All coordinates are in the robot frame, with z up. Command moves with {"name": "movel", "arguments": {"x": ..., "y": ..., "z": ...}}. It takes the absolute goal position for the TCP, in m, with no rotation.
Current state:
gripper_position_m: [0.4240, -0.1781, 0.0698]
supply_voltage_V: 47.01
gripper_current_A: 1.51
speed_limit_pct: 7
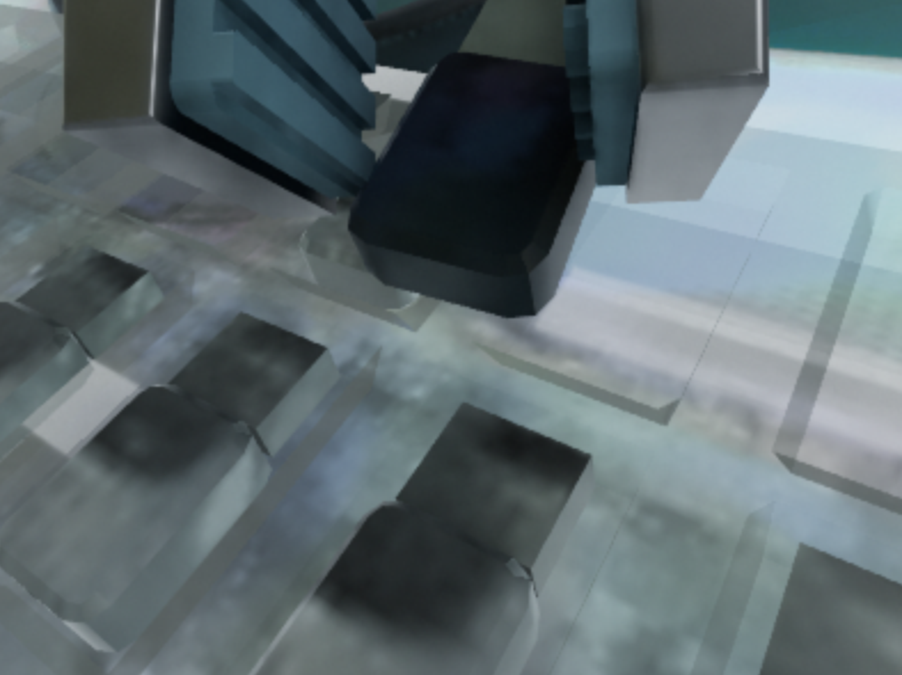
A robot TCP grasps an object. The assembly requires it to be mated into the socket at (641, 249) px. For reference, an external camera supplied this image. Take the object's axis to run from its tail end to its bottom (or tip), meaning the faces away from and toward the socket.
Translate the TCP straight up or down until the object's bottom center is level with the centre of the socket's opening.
{"name": "movel", "arguments": {"x": 0.4240, "y": -0.1781, "z": 0.0515}}
